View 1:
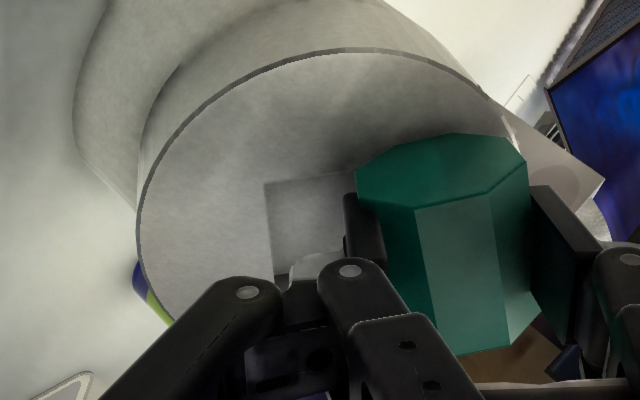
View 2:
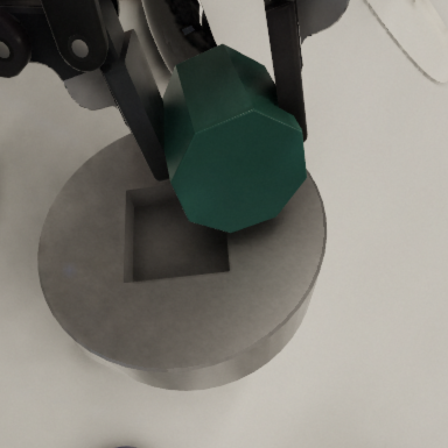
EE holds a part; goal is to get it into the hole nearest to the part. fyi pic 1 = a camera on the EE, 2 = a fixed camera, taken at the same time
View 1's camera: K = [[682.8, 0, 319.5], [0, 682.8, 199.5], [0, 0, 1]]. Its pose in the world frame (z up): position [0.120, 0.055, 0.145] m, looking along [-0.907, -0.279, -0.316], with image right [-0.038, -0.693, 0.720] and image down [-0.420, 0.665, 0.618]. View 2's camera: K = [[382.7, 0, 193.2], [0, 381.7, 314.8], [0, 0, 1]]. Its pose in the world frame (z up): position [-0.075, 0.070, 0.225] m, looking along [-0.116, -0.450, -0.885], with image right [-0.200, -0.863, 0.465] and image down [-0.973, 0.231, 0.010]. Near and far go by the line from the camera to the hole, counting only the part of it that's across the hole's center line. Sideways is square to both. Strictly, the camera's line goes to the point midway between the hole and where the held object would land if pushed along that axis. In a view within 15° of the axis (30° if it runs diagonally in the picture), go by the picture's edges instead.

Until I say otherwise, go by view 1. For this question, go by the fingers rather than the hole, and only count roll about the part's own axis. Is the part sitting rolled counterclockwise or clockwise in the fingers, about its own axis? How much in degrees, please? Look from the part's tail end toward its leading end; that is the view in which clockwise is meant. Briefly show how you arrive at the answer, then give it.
Across its leading end, its midline runs from (401, 214) to (469, 199)
Square in the fingers, that would run from (400, 208) to (469, 205)
So it's rolled about 11° counterclockwise
So: 11° counterclockwise
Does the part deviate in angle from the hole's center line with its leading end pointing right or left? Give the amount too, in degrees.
5° right
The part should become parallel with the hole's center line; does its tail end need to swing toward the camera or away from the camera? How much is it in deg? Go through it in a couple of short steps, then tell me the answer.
If it were straight, the part would be seen about 41° from end-on
It's seen about 27° from end-on
Its tail end leans 41 - 27 = 14° toward the camera, so its leading end points away from the camera
So: 14° away
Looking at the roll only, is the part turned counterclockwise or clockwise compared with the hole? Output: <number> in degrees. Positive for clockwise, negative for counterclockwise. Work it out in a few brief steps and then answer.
Across its leading end, its midline runs from (401, 214) to (469, 199)
Matched to the hole, that would run from (400, 209) to (469, 204)
So it's rolled about 9° counterclockwise
So: -9
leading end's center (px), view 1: (435, 207)
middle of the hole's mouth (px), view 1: (338, 234)
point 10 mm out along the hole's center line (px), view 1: (346, 256)
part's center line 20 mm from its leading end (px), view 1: (449, 242)
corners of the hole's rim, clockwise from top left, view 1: (262, 182), (406, 161), (403, 278), (276, 299)
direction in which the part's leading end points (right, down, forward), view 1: [-0.02, -0.42, 0.91]
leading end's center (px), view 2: (240, 187)
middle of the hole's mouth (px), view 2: (174, 228)
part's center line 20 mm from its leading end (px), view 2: (226, 139)
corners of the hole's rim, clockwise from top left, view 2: (125, 190), (221, 176), (229, 271), (123, 283)
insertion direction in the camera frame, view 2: [0.16, 0.36, 0.92]
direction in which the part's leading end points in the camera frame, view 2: [0.32, 0.50, 0.80]
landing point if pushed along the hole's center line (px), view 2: (240, 199)
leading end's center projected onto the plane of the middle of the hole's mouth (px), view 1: (427, 193)
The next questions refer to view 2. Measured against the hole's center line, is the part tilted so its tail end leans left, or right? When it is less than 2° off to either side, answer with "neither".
left
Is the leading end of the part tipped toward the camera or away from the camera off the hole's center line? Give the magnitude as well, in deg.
12° toward
